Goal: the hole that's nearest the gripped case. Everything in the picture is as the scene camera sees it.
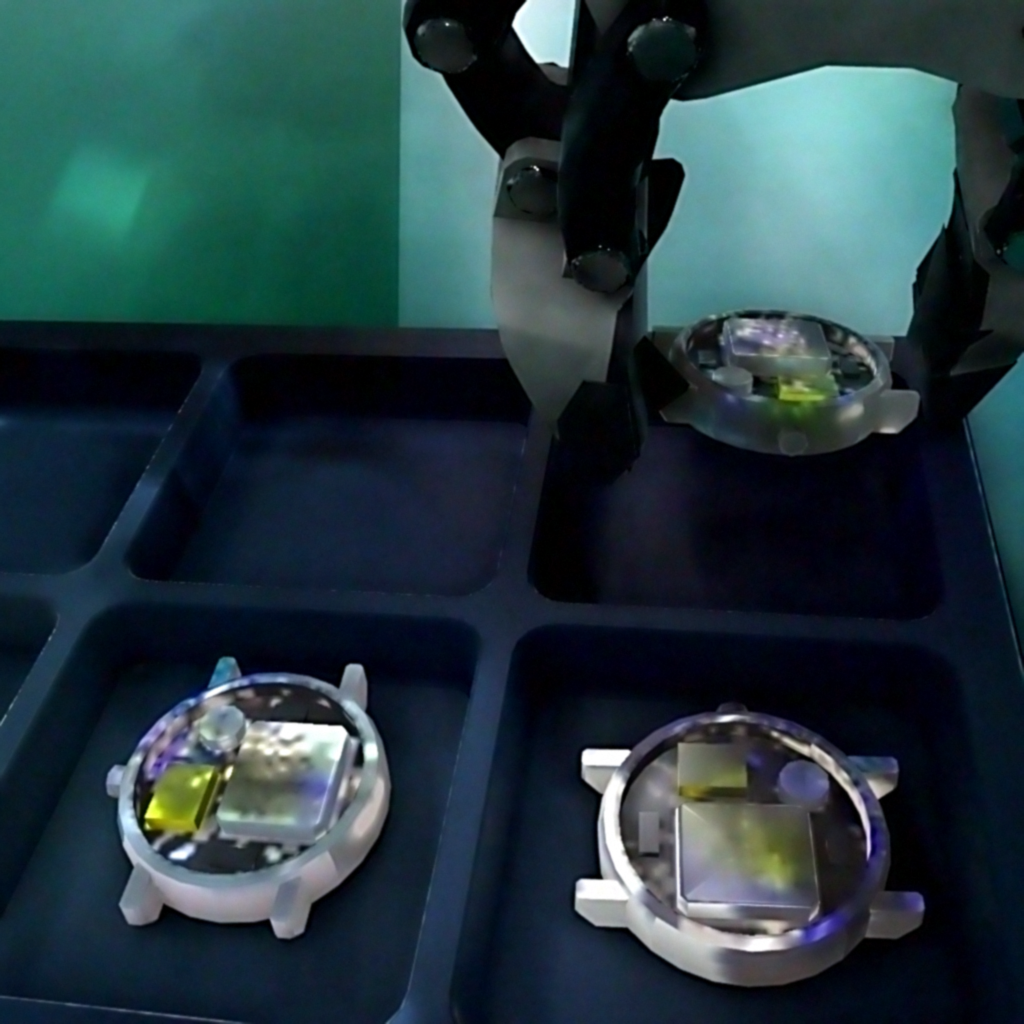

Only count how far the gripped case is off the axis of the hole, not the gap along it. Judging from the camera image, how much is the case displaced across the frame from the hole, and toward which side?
6 mm toward the right
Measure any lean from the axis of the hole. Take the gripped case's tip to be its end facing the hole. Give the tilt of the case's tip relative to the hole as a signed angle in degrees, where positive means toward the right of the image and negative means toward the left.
-3.6°
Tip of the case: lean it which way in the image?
Right
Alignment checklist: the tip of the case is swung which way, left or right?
left
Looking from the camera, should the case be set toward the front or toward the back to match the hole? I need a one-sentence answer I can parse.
It should be set toward the front.
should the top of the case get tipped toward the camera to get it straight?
yes
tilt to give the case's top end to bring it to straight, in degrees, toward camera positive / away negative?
+8.0°
